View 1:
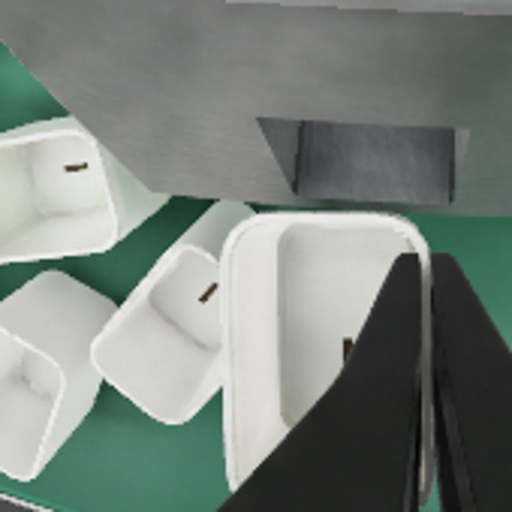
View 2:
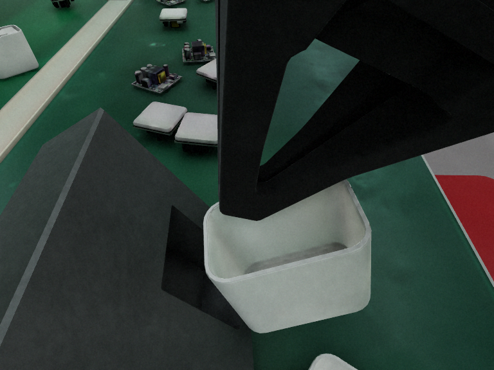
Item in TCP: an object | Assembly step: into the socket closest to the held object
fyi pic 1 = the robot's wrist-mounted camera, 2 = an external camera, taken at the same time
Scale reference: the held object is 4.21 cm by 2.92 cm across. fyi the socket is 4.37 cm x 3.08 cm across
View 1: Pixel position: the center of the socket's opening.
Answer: (368, 168)
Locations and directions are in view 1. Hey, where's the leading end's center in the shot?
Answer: (337, 212)
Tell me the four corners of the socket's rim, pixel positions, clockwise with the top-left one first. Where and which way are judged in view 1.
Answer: (255, 116), (471, 128), (452, 205), (294, 196)
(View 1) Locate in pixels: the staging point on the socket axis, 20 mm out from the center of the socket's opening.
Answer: (360, 286)
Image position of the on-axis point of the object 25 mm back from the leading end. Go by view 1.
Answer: (339, 361)
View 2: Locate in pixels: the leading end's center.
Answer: (225, 275)
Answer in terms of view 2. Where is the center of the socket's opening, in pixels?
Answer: (207, 270)
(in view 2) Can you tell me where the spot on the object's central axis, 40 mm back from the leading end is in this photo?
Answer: (342, 244)
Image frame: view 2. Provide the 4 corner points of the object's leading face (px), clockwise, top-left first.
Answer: (202, 212), (240, 272), (246, 330), (203, 279)
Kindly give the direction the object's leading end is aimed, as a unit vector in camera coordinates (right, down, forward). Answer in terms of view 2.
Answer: [-0.95, 0.28, 0.11]
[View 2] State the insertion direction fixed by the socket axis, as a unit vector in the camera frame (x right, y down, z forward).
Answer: [-0.87, 0.38, 0.32]
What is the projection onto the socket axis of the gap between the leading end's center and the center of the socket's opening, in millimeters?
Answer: 7.9 mm
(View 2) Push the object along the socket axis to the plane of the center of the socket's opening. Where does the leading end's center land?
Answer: (206, 281)
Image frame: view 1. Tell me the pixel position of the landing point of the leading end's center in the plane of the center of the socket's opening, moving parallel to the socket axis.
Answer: (341, 166)
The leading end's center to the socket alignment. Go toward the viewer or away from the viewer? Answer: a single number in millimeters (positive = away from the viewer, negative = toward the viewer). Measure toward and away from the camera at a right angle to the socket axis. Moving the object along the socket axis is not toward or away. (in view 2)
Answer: 2.8
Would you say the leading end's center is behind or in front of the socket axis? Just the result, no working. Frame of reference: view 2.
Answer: In front
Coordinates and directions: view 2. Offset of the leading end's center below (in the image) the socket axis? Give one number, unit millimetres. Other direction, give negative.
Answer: 3.7
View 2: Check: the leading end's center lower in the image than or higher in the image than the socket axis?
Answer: Lower
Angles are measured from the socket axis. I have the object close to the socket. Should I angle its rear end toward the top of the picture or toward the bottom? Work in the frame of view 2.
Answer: Top
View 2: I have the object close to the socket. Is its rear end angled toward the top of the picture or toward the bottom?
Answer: Bottom
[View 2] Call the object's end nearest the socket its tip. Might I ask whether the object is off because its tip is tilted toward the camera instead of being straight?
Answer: Yes
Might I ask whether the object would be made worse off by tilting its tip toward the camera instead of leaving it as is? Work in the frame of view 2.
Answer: Yes
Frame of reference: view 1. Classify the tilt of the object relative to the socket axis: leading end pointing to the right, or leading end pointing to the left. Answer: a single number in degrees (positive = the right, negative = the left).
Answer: -5
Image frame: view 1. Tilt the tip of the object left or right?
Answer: Right
